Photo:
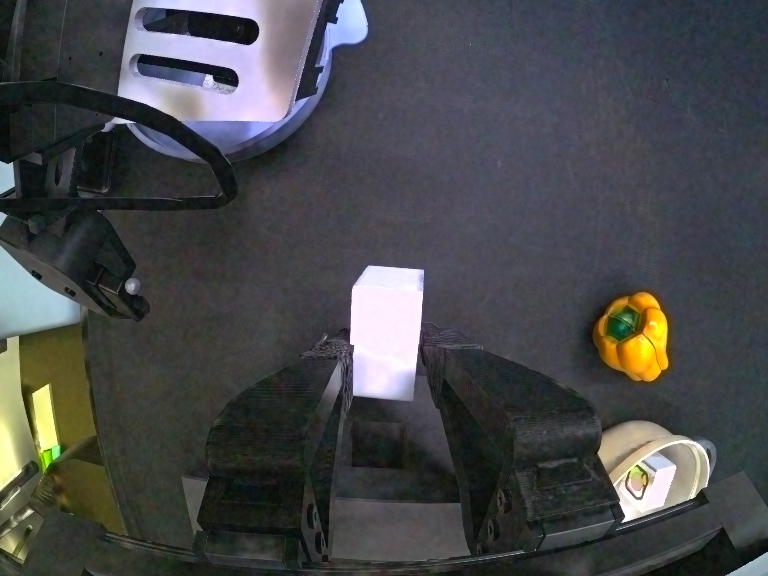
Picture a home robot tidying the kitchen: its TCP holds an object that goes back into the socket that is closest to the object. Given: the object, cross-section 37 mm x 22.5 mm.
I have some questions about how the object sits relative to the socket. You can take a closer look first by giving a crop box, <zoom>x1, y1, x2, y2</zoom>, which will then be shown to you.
<zoom>200, 236, 540, 576</zoom>
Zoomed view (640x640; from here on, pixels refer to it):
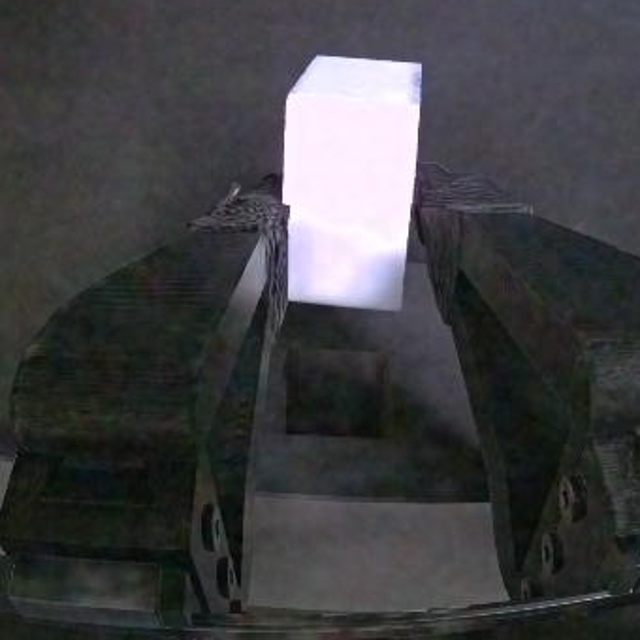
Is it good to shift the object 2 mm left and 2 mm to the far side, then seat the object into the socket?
No. That move goes the wrong way. Tilt the object's tail end 7.9° to the far side, pivoting on its leading end. Turn it 5.4° counterclockwise, as seen from its tail end. Shift the object 2 mm left and 2 mm to the near side. Then guide it straight in.
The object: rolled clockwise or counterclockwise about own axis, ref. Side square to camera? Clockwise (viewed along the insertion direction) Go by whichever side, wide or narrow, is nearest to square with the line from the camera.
clockwise
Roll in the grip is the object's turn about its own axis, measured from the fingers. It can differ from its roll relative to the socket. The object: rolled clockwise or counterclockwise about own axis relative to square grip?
clockwise
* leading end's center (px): [349, 264]
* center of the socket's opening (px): [335, 389]
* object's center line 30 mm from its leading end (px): [359, 122]
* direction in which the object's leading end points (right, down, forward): [-0.06, 0.97, 0.25]
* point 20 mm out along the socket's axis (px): [340, 303]
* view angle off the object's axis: 62.7°
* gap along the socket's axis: 28 mm
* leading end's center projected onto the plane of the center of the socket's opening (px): [342, 385]
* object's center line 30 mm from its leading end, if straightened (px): [357, 117]
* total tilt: 8.0°
